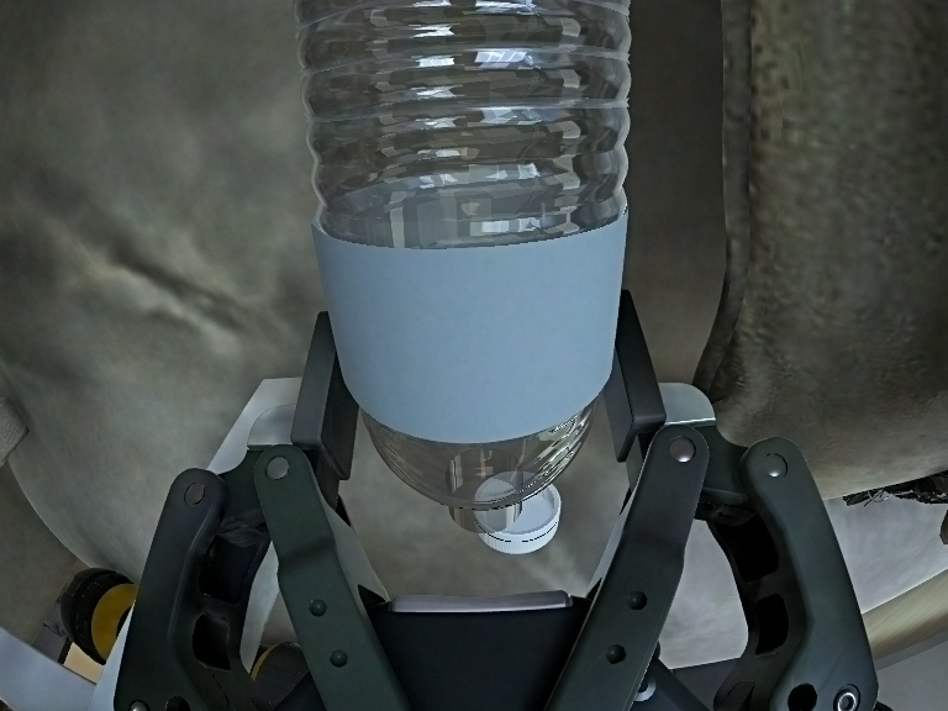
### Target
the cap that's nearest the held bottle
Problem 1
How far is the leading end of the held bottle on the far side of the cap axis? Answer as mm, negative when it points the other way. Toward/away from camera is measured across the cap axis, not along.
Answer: -2
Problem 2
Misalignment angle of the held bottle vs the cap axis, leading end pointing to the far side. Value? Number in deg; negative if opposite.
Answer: 0
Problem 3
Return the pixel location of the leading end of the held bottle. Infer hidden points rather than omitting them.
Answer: (485,504)
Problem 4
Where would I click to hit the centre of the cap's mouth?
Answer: (516,501)
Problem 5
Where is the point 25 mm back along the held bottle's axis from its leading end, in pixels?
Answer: (482,446)
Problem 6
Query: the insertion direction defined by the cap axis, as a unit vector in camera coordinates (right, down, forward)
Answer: [0.05, 0.85, 0.53]
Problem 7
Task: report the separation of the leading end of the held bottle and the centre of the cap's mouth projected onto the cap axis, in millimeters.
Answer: 1 mm
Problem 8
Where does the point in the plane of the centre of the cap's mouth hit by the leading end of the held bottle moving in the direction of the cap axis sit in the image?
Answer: (485,507)
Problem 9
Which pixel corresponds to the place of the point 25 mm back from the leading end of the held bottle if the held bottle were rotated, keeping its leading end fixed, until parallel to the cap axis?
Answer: (482,447)
